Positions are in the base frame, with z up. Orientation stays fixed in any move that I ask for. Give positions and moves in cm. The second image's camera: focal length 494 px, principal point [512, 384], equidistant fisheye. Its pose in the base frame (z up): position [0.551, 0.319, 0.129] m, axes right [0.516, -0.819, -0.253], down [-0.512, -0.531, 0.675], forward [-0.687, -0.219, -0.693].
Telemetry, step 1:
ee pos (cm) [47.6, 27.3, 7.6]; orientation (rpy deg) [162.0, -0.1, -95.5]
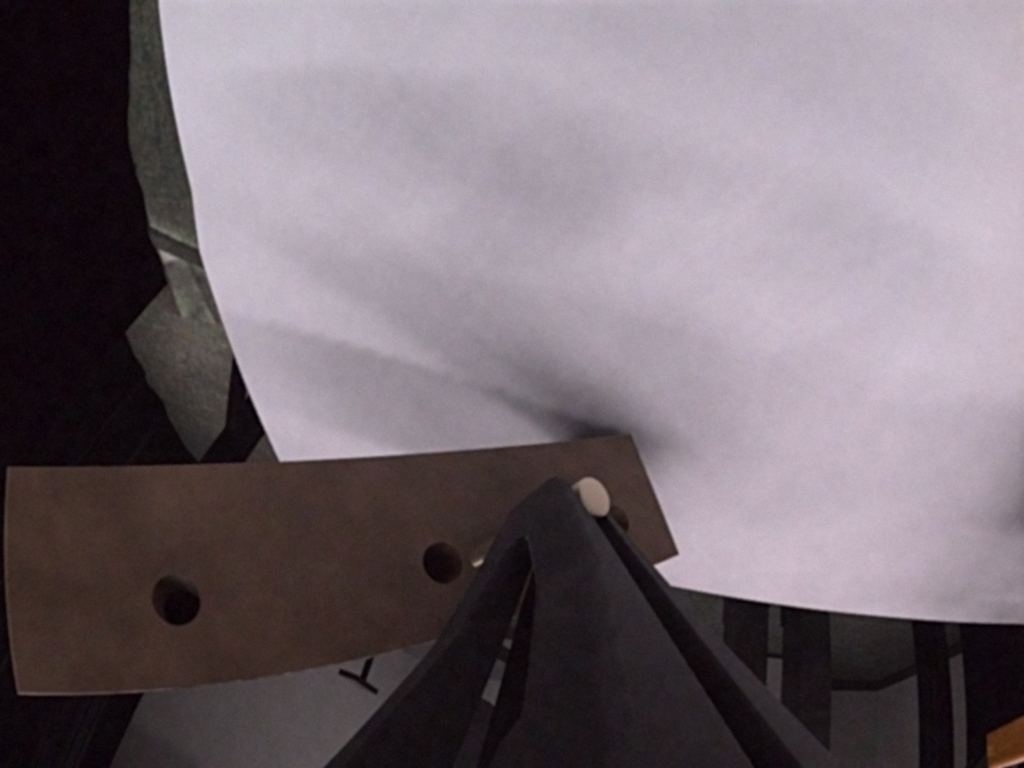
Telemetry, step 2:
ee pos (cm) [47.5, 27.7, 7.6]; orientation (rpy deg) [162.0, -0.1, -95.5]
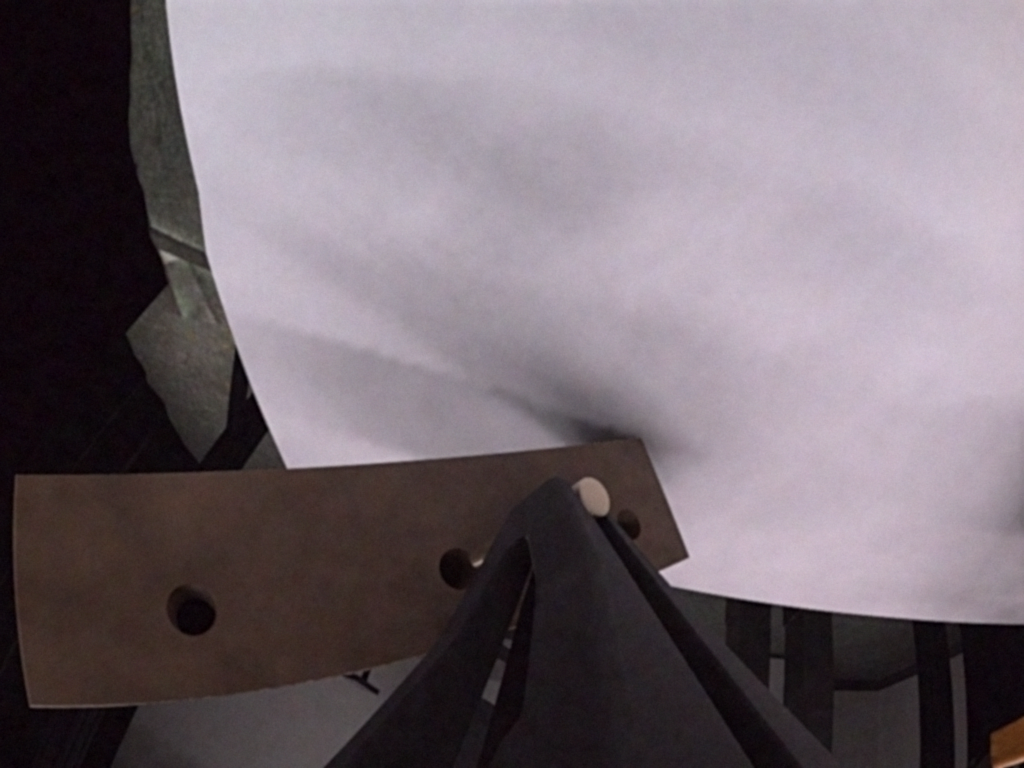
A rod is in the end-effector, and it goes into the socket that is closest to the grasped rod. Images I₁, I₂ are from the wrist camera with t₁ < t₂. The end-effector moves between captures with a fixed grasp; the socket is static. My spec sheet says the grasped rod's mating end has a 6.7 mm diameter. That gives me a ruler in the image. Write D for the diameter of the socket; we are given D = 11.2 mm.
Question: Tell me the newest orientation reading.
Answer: [162.0, -0.1, -95.5]
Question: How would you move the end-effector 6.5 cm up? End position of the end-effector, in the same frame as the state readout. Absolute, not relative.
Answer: [47.5, 27.7, 14.1]
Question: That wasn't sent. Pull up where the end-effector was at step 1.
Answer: [47.6, 27.3, 7.6]
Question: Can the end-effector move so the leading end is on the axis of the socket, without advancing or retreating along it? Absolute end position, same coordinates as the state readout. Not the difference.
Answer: [47.5, 27.7, 7.6]
